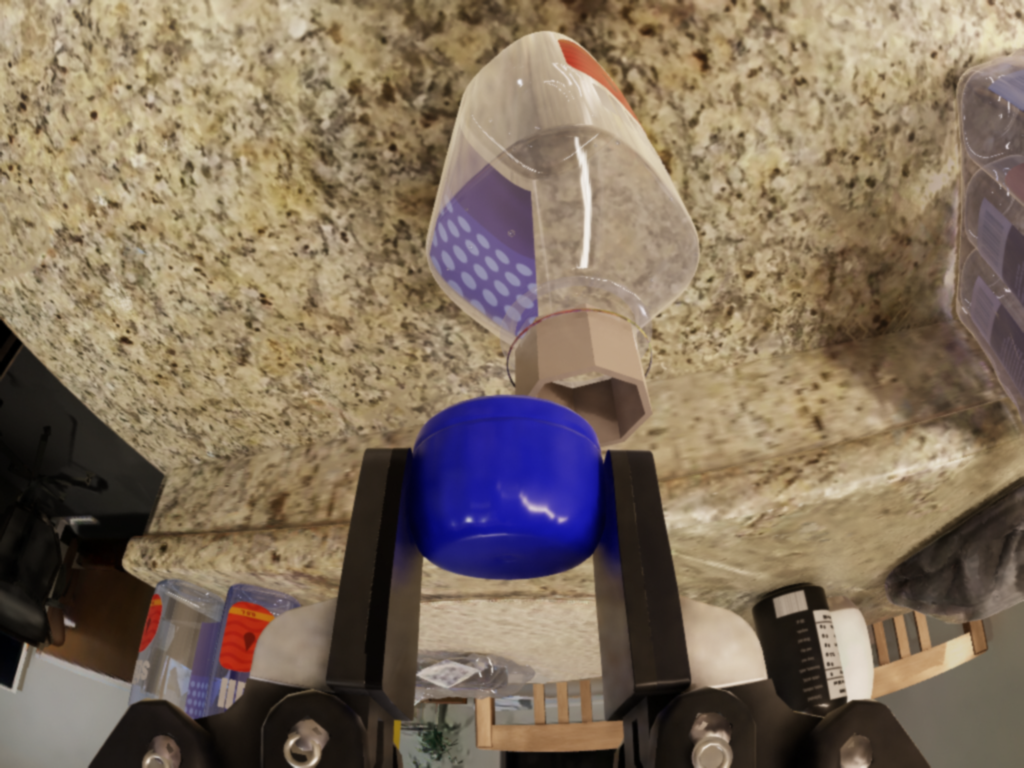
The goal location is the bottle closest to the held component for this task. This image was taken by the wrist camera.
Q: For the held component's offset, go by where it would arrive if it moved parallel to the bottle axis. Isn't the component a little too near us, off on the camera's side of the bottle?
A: Yes
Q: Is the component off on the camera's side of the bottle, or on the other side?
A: the camera's side
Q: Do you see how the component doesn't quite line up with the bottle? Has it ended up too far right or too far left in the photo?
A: It's ended up too far left.
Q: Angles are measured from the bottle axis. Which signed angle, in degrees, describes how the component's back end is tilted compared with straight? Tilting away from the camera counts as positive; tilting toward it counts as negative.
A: +4.3°
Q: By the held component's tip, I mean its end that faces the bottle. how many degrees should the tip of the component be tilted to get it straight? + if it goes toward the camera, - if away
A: -4.3°
